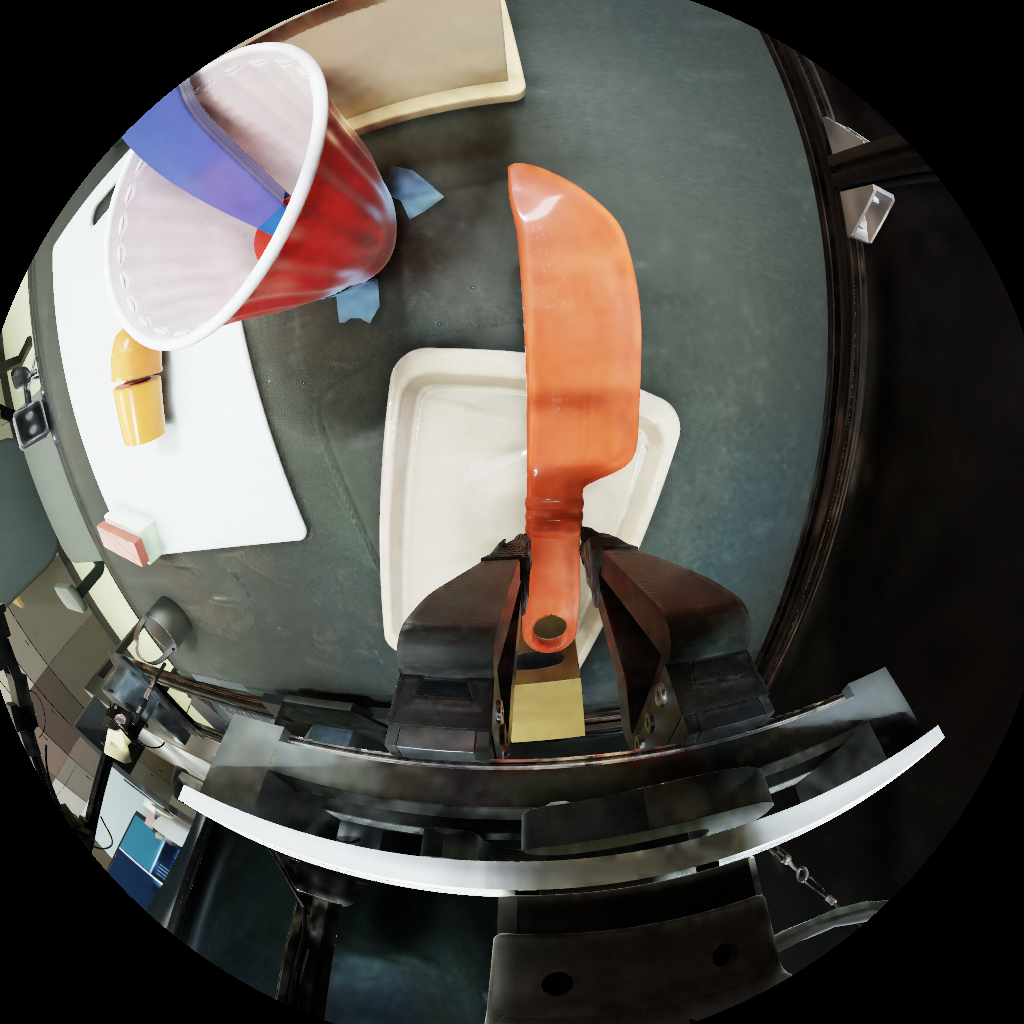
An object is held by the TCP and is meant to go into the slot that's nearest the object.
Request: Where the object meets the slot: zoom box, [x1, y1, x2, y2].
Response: [390, 450, 630, 690]
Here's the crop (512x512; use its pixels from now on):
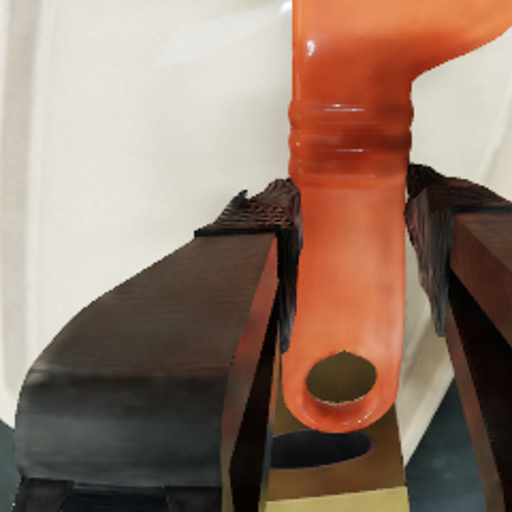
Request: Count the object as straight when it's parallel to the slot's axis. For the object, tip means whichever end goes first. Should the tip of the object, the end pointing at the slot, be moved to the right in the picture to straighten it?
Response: Yes
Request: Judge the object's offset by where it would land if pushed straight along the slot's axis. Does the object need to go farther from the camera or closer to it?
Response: Closer to the camera, by 4 mm.
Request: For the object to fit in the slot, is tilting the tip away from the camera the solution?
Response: Yes
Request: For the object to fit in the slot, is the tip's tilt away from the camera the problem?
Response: No
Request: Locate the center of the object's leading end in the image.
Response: (336, 425)
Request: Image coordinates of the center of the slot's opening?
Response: (308, 448)
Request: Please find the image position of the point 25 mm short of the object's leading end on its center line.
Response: (344, 341)
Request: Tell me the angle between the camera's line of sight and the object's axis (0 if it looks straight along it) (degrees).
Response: 45
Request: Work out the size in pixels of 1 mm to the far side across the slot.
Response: 3.4
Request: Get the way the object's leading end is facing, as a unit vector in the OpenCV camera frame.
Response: [-0.01, 0.91, 0.42]
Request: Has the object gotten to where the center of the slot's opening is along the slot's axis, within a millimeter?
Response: Yes
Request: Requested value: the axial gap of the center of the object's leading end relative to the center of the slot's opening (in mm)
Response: 1
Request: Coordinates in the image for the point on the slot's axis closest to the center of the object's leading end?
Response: (307, 446)
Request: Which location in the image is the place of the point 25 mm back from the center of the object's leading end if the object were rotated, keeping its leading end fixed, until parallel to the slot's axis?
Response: (322, 348)
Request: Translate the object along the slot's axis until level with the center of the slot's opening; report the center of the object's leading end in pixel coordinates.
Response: (336, 427)
